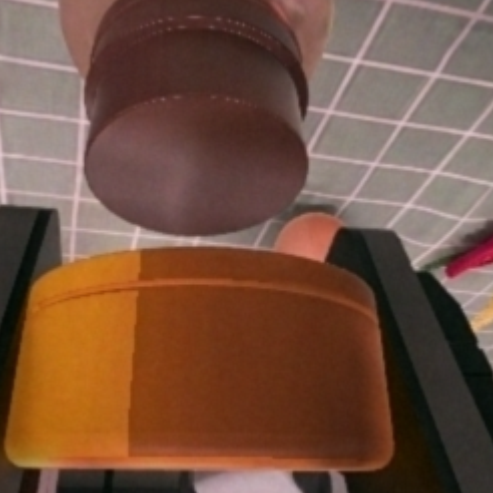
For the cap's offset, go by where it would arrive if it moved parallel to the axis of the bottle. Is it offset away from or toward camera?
Toward

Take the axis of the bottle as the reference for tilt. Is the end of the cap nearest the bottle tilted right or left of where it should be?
right

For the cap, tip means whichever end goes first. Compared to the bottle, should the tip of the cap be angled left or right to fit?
Left.

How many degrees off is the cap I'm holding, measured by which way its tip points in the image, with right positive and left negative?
2°

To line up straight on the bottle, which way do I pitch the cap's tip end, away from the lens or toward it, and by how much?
Away from the lens, 10°
